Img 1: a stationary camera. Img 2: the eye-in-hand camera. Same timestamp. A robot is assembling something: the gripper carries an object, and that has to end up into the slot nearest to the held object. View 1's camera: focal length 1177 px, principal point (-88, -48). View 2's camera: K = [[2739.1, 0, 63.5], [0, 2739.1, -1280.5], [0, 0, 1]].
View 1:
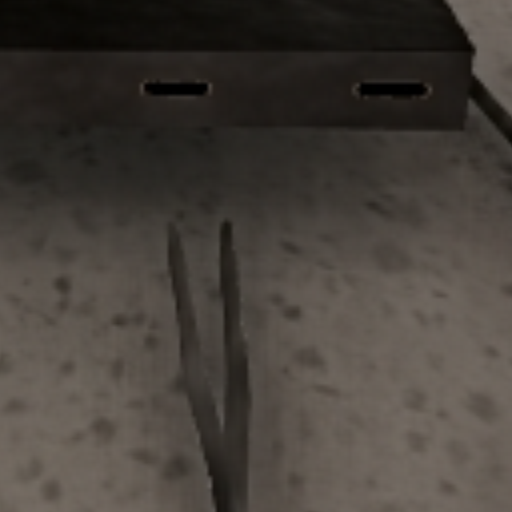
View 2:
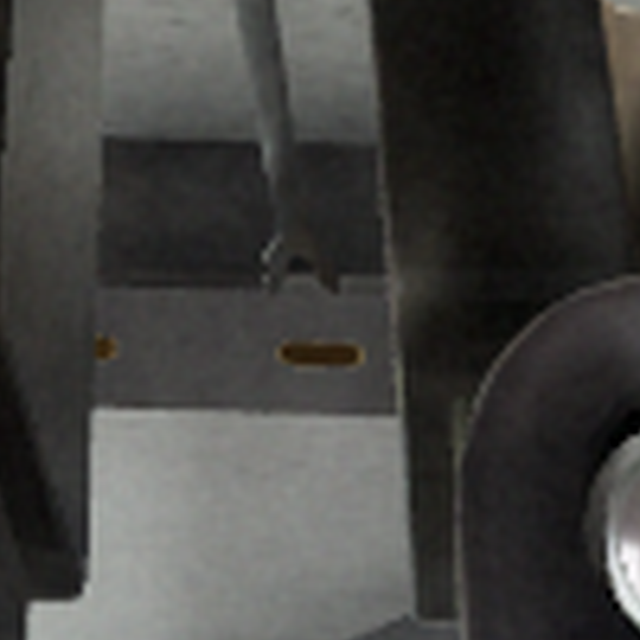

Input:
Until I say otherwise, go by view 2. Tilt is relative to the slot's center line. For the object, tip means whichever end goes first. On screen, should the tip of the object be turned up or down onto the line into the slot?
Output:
up

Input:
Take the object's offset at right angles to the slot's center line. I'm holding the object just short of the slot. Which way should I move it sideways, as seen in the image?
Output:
Right.

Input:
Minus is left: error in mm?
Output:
-1.5 mm

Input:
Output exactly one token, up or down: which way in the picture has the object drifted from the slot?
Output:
up
